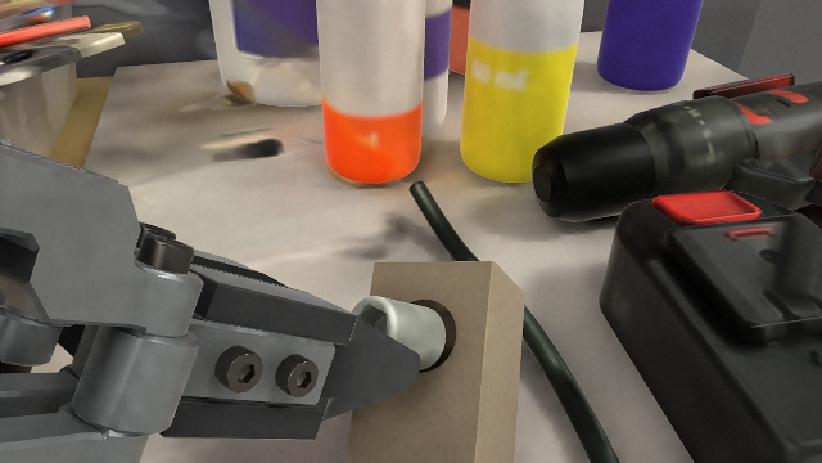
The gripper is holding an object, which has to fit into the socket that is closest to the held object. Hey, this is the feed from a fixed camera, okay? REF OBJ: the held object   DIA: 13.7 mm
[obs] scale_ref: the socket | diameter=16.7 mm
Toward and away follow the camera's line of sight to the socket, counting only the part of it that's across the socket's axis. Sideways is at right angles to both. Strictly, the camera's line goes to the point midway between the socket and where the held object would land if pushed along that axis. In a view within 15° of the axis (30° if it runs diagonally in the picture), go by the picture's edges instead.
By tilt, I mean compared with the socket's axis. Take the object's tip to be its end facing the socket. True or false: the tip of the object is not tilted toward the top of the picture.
False
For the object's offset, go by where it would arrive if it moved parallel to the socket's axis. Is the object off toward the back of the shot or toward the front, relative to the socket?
Toward the front
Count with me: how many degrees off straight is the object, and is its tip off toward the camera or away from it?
11 degrees, toward the camera.
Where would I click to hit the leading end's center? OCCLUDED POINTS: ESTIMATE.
(422, 338)
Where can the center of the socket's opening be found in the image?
(421, 335)
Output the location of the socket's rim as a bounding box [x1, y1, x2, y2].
[388, 299, 456, 372]
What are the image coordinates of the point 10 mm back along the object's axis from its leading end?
(393, 333)
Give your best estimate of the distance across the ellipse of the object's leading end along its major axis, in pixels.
63 px
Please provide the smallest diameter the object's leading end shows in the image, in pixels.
48 px
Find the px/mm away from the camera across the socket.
4.0
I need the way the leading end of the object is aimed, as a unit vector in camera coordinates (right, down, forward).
[0.63, 0.23, 0.74]
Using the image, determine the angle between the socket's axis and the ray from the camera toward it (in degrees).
26°
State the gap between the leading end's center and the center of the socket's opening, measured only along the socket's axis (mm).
2.3 mm
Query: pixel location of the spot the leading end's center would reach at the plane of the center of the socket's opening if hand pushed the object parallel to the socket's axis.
(426, 340)
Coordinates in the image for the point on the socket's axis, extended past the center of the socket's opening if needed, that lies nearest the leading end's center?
(417, 333)
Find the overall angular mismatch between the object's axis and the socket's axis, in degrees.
16°
